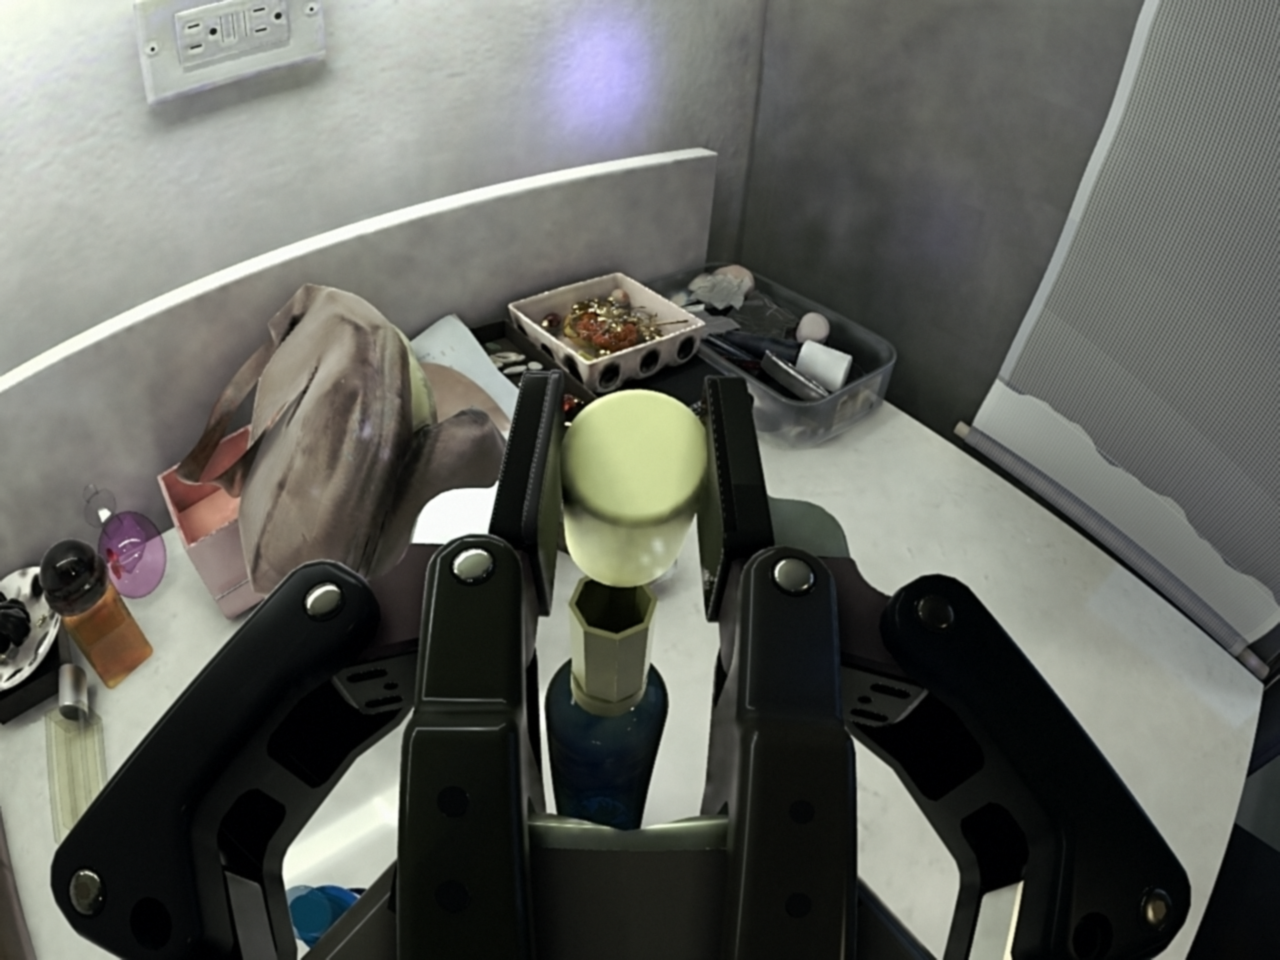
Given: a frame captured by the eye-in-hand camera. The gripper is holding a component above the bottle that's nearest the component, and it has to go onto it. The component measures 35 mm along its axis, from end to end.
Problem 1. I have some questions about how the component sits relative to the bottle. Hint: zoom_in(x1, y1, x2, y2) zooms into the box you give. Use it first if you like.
zoom_in(390, 340, 780, 730)
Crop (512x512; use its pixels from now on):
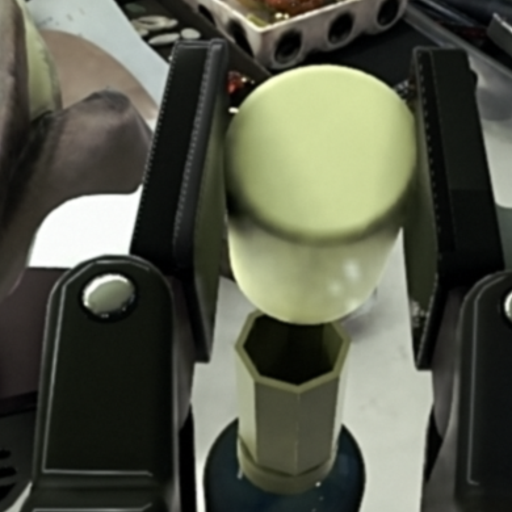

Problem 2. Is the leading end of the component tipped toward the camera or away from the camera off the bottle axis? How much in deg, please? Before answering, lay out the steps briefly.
Leading end at [308, 251]
30 mm back along its center line: [315, 167]
If it were straight, that would be at [316, 100]
The difference has a component of 54.3 px toward the camera
At about 4.91 px/mm, that's 54.3 / 4.91 = 11.1 mm
Its upper end leans asin(11.1 / 30) = 22° that way, so its leading end points away from the camera
Answer: Away, 22°

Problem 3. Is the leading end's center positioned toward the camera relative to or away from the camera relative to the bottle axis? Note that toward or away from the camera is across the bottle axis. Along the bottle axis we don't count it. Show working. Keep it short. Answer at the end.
Leading end at [308, 251], bottle at [293, 344]
Gap along the axis ≈ 22.3 mm
Pushed straight on, it lands at [304, 334]
Its miss has a component of 9.7 px away from the camera
Scale that way ≈ 4.52 px/mm
Offset = 9.7 / 4.52 = 2.1 mm
Answer: Away
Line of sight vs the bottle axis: 36°
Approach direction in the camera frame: [-0.05, 0.73, 0.68]
